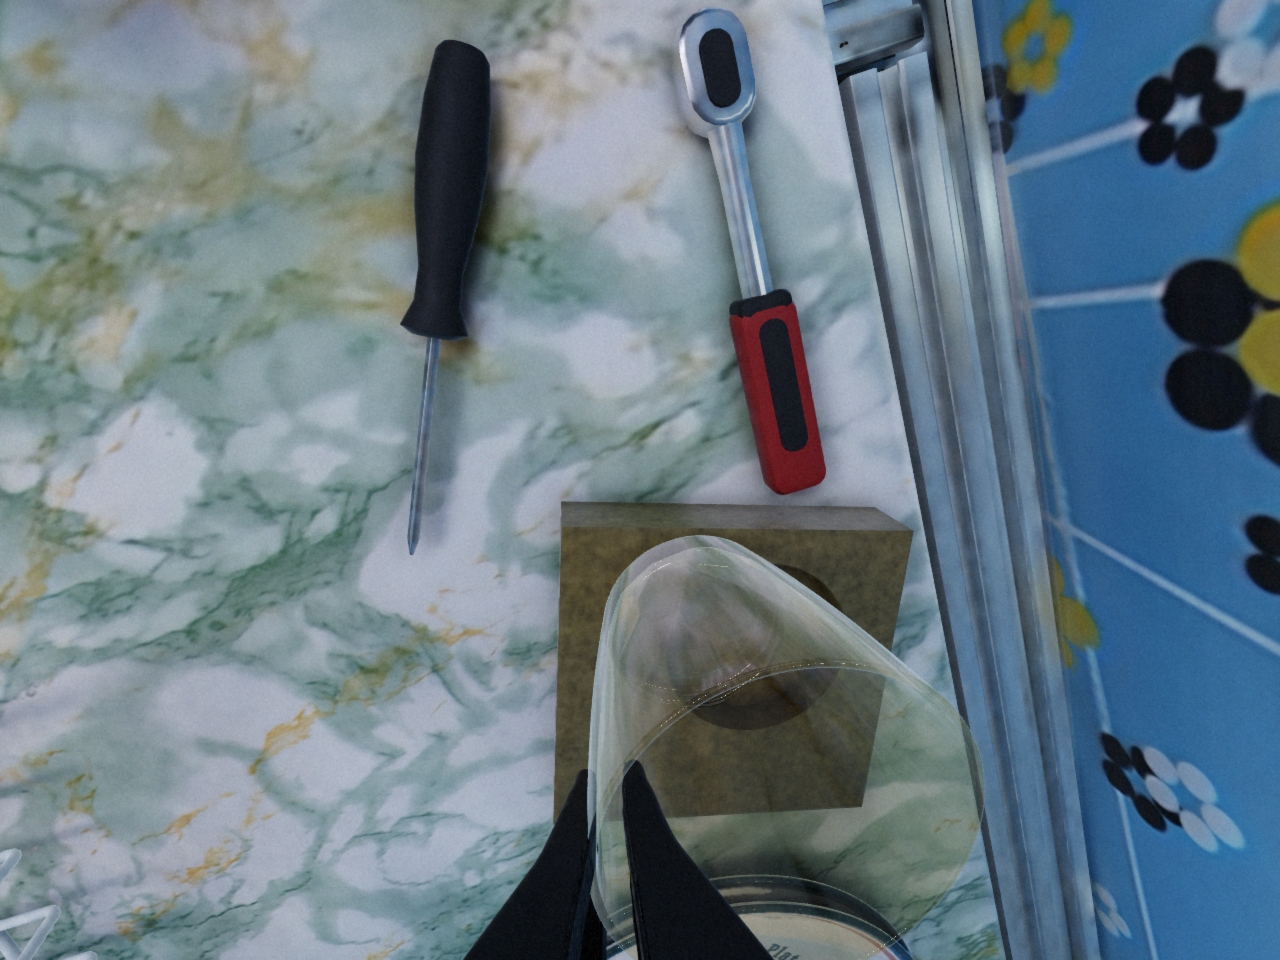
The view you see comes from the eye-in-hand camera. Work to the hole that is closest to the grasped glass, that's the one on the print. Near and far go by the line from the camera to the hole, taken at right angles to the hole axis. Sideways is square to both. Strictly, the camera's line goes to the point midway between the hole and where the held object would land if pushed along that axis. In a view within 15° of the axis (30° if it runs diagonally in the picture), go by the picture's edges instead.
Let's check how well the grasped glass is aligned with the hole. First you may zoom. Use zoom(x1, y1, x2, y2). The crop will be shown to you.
zoom(310, 280, 900, 870)
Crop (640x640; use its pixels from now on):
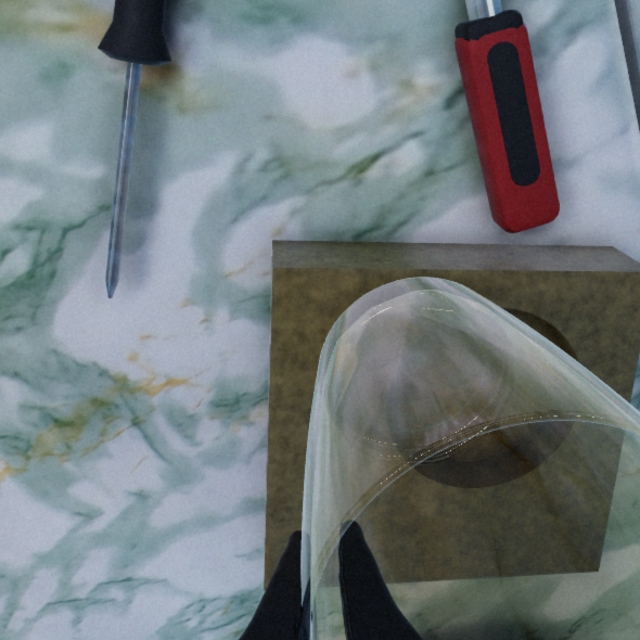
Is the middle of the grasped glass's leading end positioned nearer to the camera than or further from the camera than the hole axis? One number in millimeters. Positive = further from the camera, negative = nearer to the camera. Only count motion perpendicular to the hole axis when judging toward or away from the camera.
-25
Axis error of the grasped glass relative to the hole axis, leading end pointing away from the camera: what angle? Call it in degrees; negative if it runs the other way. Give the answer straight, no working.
-1
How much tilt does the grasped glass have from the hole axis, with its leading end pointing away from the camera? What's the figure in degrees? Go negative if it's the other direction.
-1
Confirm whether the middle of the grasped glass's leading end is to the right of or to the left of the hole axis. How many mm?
15 mm left
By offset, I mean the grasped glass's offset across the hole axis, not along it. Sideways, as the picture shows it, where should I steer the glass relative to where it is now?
Further right
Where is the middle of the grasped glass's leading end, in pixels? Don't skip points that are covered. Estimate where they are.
(414, 364)
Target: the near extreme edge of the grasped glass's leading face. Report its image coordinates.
(372, 287)
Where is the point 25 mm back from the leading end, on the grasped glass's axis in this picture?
(433, 408)
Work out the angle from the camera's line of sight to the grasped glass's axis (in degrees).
32
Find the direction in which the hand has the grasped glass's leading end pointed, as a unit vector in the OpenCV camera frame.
[-0.14, -0.28, 0.95]
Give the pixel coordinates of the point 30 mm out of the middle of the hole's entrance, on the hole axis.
(519, 457)
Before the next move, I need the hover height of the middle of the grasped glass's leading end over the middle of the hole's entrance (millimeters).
1
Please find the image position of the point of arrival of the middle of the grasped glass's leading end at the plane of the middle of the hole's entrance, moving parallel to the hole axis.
(413, 363)
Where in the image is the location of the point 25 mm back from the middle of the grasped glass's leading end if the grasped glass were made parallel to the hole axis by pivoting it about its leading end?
(433, 407)
